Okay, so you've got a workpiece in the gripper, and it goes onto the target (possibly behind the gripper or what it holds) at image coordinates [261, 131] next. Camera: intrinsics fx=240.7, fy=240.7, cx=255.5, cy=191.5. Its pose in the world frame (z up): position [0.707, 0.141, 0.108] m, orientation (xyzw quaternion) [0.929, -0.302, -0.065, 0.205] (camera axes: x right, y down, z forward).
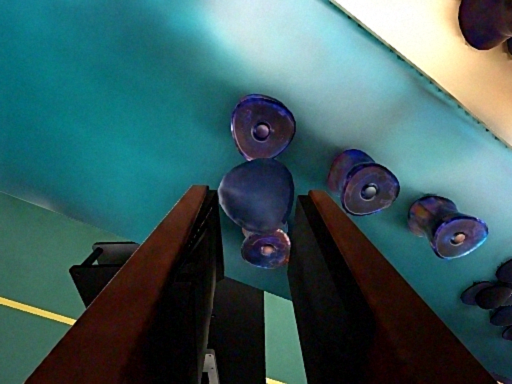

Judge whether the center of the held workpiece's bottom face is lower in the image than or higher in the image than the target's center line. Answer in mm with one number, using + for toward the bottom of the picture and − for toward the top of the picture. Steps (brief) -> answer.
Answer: Leading end at [258, 195], target at [261, 131]
Gap along the axis ≈ 28.8 mm
Pushed straight on, it lands at [257, 161]
Its miss has a component of 30.4 px toward the bottom of the picture
Scale that way ≈ 2.71 px/mm
Offset = 30.4 / 2.71 = 11.2 mm
So: 11.2

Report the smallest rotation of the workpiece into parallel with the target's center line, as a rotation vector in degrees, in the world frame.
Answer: [19, -16, 0]

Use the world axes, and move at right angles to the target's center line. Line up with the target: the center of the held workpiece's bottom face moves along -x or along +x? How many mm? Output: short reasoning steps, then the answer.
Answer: Move right ≈ 1.6 mm, along [0.81, -0.59, 0.00]
Move toward the bottom of the picture ≈ -11.2 mm, along [-0.59, -0.81, 0.00]
x: 1.6 × 0.81 + -11.2 × -0.59 = 7.9 mm
So: +x, 7.9 mm

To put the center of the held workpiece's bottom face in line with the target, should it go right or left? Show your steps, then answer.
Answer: Leading end at [258, 195], target at [261, 131]
Gap along the axis ≈ 28.8 mm
Pushed straight on, it lands at [257, 161]
Its miss has a component of 4.4 px left
Scale that way ≈ 2.75 px/mm
Offset = 4.4 / 2.75 = 1.6 mm
So: Right

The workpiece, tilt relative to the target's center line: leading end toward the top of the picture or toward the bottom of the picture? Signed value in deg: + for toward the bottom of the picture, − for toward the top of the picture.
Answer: 25

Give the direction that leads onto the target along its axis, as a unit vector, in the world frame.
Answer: [0.00, 0.00, -1.00]

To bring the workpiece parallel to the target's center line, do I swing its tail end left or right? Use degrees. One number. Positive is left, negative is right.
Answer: 2

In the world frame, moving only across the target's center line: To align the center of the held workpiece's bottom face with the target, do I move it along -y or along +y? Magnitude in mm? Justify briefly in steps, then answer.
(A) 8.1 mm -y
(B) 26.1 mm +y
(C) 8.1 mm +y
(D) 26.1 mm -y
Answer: Move right ≈ 1.6 mm, along [0.81, -0.59, 0.00]
Move toward the bottom of the picture ≈ -11.2 mm, along [-0.59, -0.81, 0.00]
y: 1.6 × -0.59 + -11.2 × -0.81 = 8.1 mm
So: C

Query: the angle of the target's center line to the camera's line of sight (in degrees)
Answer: 11°

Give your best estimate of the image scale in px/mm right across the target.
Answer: 2.8

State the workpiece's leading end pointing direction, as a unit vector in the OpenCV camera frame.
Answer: [-0.04, 0.00, 1.00]

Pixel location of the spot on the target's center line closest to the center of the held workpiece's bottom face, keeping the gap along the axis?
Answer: [265, 154]

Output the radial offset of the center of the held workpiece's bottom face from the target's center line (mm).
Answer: 11.4 mm
